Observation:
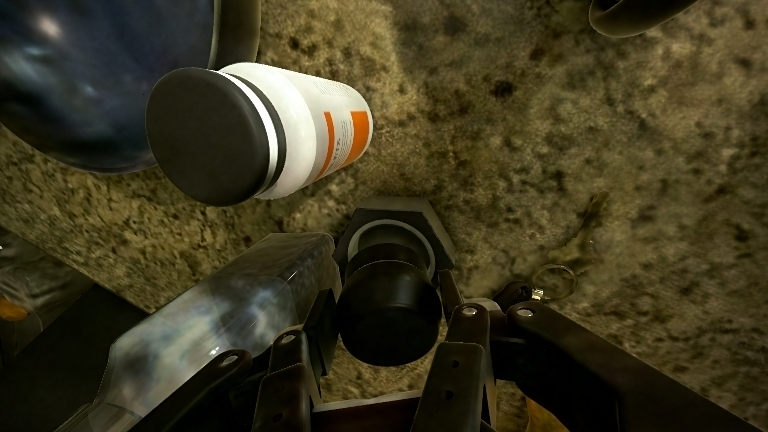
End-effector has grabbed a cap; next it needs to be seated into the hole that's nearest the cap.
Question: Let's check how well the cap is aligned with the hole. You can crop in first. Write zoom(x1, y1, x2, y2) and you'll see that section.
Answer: zoom(310, 190, 480, 360)
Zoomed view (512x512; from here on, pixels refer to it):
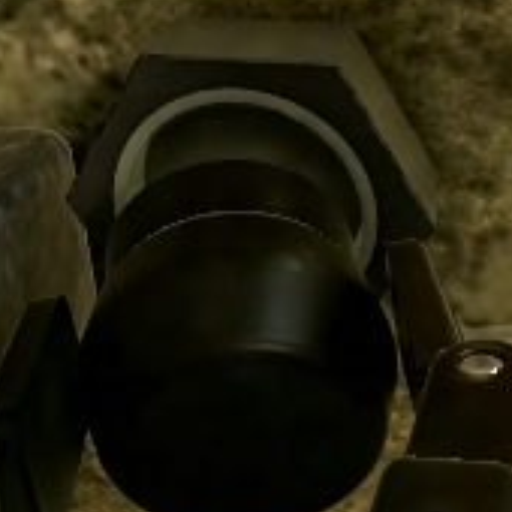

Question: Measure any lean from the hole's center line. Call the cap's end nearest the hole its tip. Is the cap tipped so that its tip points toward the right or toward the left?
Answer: Its tip points toward the left.

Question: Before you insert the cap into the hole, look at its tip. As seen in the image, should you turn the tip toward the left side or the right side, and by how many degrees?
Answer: The right side, 18 degrees

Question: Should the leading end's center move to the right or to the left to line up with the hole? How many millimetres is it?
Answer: Left, 1.4 mm

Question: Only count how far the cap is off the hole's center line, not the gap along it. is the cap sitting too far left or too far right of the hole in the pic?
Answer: too far right

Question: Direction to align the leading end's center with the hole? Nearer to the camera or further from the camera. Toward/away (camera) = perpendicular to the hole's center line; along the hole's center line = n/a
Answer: Nearer

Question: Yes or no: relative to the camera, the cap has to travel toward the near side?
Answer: Yes

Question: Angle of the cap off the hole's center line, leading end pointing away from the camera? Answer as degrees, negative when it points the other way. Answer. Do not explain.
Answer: -4

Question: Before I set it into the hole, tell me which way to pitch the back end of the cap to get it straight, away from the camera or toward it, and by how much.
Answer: Toward the camera by 4°

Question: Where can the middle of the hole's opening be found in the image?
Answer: (240, 214)

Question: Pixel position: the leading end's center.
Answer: (229, 259)

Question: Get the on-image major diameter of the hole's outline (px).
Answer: 242 px

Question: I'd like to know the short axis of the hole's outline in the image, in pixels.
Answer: 207 px

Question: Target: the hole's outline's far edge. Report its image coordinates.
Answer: (202, 304)

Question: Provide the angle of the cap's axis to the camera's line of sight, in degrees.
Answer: 42°

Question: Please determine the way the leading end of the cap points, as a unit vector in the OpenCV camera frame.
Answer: [-0.04, -0.50, 0.86]

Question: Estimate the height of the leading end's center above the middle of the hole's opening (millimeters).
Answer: 11.8 mm

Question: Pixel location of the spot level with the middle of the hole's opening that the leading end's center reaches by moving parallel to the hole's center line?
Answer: (242, 228)

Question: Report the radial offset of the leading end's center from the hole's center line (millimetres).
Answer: 3.3 mm
